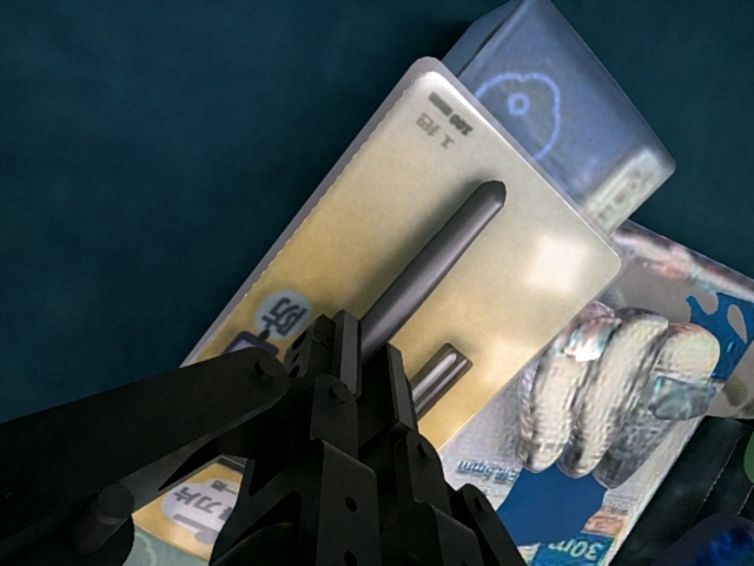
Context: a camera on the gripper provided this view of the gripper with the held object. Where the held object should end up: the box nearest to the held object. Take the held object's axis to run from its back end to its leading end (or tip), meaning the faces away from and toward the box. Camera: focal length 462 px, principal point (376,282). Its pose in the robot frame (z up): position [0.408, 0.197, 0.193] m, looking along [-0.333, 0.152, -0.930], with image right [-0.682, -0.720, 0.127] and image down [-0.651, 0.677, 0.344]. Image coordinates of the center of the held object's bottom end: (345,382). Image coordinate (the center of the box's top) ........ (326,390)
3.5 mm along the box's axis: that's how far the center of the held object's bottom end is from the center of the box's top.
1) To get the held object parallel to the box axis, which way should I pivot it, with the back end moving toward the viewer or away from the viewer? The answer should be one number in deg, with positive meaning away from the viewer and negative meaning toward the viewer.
-1

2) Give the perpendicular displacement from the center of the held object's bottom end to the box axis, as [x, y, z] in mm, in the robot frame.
[1.1, 8.4, 0.0]

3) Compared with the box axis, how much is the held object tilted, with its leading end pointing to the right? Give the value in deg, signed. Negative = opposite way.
0

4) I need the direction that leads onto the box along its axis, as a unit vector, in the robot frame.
[0.00, 0.00, -1.00]

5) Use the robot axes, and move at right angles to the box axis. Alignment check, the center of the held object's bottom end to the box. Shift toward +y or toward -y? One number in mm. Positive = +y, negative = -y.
8.4

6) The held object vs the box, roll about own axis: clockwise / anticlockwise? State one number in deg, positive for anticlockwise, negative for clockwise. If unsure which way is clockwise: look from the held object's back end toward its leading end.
2

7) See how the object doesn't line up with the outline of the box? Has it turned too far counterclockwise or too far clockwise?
counterclockwise

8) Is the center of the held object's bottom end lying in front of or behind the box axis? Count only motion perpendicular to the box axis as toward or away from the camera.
in front

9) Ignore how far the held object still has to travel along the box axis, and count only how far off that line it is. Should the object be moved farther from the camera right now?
Yes
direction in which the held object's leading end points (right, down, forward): [-0.13, -0.35, 0.93]
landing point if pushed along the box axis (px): (344,377)
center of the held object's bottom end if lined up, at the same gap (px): (326,396)
